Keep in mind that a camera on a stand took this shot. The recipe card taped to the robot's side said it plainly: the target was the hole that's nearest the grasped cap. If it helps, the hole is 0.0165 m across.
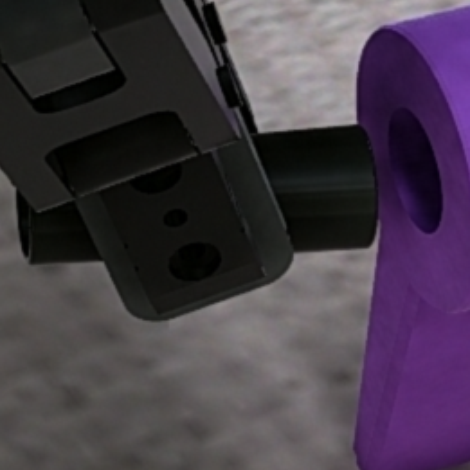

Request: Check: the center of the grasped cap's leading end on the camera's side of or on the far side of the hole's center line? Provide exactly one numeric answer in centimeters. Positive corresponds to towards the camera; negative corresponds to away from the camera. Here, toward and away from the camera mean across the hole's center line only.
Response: -0.41

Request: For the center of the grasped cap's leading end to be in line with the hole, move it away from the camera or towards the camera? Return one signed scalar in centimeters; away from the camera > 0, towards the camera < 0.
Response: -0.41

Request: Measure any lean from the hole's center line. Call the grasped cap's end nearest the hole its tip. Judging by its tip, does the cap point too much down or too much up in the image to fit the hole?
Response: down

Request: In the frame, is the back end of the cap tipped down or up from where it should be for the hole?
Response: up

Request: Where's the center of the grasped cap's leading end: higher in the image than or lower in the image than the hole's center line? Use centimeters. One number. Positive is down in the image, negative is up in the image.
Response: 0.04

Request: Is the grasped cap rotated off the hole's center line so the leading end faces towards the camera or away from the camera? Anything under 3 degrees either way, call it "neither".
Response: Towards

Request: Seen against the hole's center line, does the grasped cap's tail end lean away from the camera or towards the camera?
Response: Away

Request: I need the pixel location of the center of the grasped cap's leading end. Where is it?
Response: (365, 186)

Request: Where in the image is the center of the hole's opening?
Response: (414, 170)

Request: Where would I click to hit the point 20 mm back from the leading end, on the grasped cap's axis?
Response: (210, 198)

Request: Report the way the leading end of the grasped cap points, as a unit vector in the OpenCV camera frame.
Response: [0.97, -0.08, 0.23]

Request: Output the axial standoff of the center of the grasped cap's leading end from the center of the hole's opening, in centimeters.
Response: 0.56

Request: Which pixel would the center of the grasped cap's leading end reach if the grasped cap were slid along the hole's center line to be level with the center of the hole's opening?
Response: (404, 176)

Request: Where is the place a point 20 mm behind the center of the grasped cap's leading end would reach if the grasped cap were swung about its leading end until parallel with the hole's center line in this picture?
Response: (219, 223)
